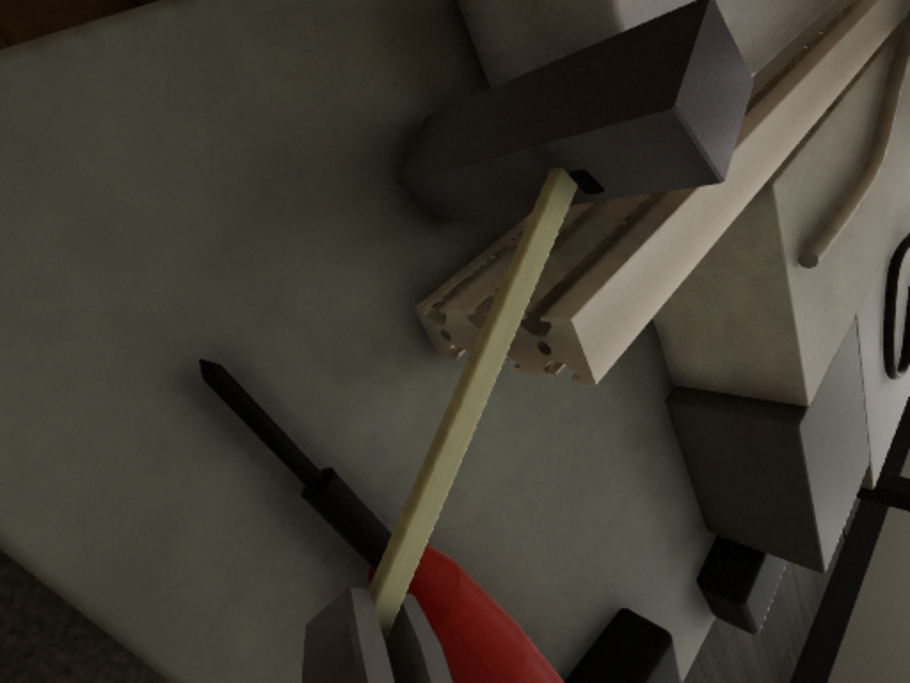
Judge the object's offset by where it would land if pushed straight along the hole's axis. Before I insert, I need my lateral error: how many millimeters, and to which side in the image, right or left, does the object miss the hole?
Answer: 5.6 mm, left
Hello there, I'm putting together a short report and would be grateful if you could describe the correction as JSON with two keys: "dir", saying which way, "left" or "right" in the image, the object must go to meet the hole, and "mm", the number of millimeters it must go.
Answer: {"dir": "right", "mm": 5.6}
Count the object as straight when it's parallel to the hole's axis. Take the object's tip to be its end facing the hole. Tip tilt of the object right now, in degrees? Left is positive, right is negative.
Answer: -2.8°
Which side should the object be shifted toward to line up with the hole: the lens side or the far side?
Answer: the far side
